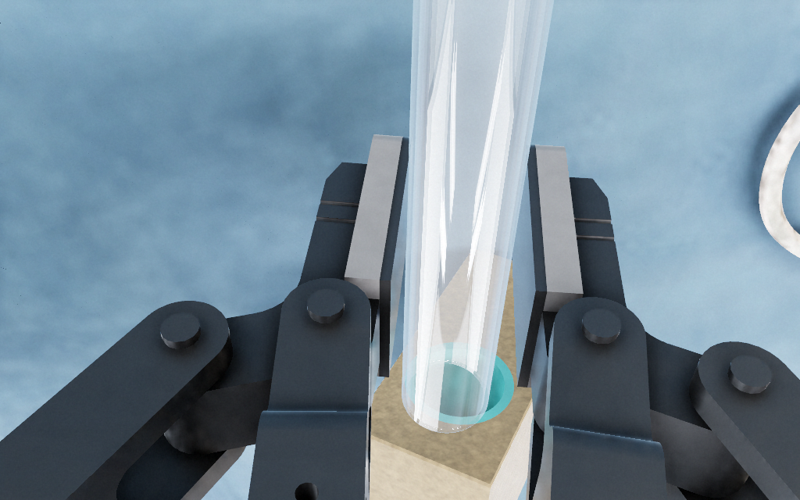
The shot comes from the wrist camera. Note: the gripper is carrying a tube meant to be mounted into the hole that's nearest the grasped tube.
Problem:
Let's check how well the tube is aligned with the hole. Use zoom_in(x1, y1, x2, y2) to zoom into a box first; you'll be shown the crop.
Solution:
zoom_in(180, 60, 620, 500)
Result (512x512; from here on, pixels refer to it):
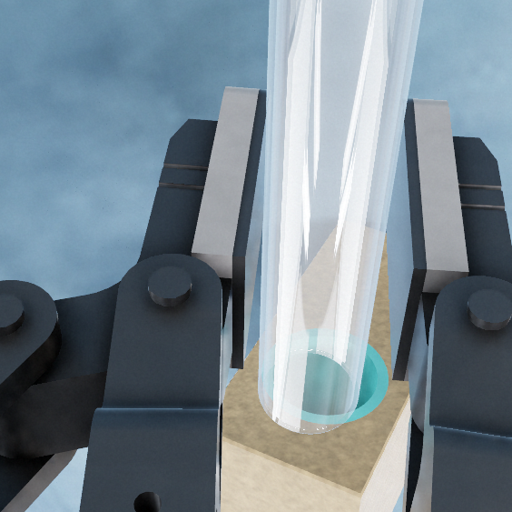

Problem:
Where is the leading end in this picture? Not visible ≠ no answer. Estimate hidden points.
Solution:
(308, 390)

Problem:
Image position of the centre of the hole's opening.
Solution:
(324, 373)

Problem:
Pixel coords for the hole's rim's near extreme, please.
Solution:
(321, 414)

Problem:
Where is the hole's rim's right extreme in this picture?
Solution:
(377, 379)

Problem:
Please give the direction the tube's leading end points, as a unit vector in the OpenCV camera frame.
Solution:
[-0.01, 0.69, 0.72]

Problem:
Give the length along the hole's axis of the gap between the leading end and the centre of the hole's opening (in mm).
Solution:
2 mm

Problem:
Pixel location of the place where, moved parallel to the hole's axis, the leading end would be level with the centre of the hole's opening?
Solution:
(307, 396)

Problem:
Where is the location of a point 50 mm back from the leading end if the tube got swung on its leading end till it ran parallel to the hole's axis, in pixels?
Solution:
(324, 186)

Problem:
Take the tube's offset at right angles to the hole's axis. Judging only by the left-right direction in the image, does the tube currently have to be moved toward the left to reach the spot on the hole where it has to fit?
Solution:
No

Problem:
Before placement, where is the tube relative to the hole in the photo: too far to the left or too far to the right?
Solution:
It's too far to the left.

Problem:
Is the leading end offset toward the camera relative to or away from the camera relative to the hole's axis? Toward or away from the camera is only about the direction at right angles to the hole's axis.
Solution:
toward

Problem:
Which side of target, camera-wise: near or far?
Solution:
Near.

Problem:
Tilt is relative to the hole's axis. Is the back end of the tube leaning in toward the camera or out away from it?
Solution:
toward

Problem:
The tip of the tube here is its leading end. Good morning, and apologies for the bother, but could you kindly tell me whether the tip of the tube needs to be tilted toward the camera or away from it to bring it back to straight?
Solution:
Toward
